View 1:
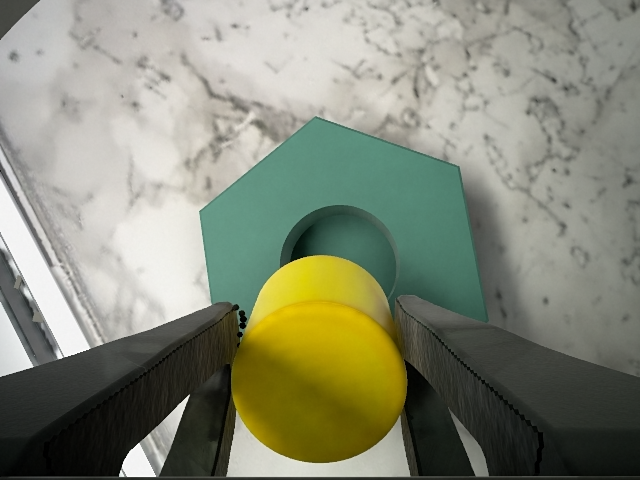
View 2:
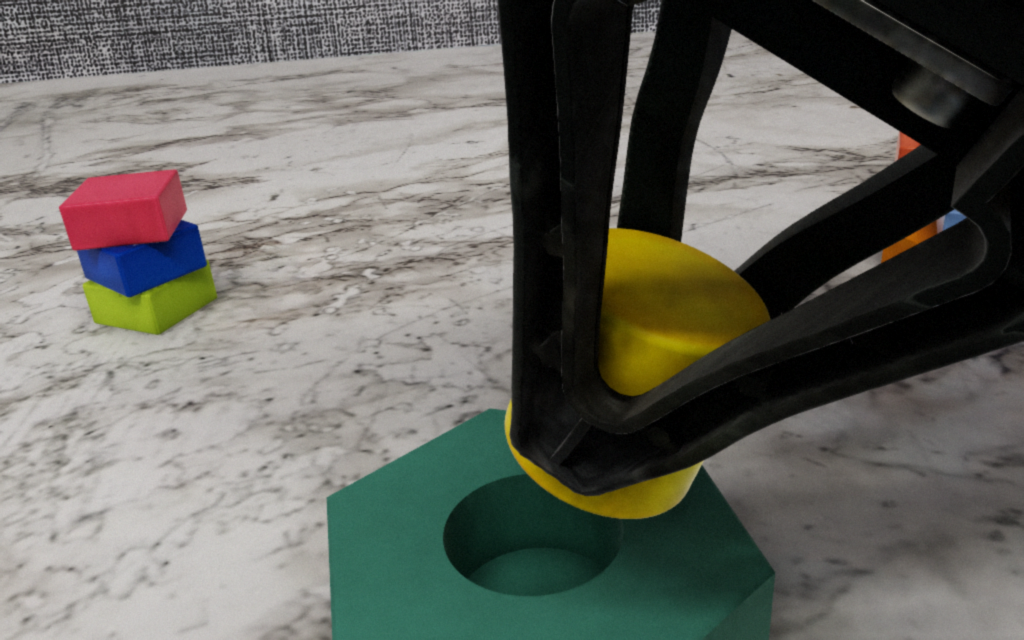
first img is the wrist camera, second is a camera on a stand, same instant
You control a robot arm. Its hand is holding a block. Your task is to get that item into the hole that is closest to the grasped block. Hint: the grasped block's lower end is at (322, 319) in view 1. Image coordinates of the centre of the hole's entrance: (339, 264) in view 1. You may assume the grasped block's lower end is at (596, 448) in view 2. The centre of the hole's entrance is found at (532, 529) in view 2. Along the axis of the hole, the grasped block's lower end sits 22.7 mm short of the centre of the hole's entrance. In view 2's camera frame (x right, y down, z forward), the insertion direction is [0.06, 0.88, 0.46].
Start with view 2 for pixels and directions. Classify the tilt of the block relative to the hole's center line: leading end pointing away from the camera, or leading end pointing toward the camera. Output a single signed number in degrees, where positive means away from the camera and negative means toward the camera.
+6
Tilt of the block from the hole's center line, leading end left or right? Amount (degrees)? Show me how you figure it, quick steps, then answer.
Leading end at (596, 448)
30 mm back along its center line: (666, 287)
If it were straight, that would be at (592, 270)
The difference has a component of 72.2 px right
At about 7.35 px/mm, that's 72.2 / 7.35 = 9.8 mm
Its top leans asin(9.8 / 30) = 19° that way, so its leading end points left
So: 19° left
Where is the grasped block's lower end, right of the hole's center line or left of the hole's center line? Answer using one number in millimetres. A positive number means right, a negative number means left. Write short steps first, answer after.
Leading end at (596, 448), hole at (532, 529)
Gap along the axis ≈ 22.7 mm
Pushed straight in, it lands at (599, 560)
Its miss has a component of 64.9 px right
Scale that way ≈ 5.89 px/mm
Offset = 64.9 / 5.89 = 11.0 mm
So: +11.0
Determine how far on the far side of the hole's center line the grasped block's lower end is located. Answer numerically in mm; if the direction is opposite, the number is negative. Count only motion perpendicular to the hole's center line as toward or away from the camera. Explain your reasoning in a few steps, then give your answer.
Leading end at (596, 448), hole at (532, 529)
Gap along the axis ≈ 22.7 mm
Pushed straight in, it lands at (599, 560)
Its miss has a component of 33.5 px toward the camera
Scale that way ≈ 4.06 px/mm
Offset = 33.5 / 4.06 = 8.3 mm
So: -8.3
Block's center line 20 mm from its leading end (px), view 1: (320, 359)
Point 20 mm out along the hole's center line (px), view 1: (334, 258)
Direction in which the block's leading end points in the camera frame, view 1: [0.02, -0.24, 0.97]
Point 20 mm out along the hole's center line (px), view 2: (526, 434)
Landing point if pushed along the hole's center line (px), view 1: (329, 316)
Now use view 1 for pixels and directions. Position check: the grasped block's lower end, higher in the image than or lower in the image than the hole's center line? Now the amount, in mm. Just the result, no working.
13.5 mm lower
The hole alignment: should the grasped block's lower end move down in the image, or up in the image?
Up
